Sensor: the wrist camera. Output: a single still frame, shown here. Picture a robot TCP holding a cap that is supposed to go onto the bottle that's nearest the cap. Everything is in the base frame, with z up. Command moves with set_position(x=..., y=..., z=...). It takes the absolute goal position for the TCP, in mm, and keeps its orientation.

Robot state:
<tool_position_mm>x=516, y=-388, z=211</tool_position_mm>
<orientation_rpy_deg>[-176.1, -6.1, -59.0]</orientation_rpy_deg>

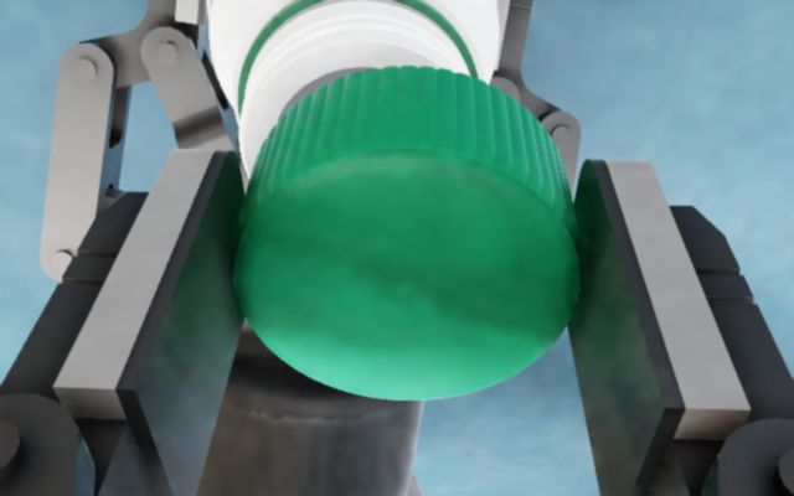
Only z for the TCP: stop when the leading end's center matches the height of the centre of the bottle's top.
set_position(x=516, y=-388, z=201)
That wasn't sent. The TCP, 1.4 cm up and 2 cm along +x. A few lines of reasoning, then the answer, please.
Now at x=516, y=-388, z=211
Move by x=20, y=0, z=14
x: 516 + 20 = 536
y: -388 + 0 = -388
z: 211 + 14 = 225
Answer: set_position(x=536, y=-388, z=225)
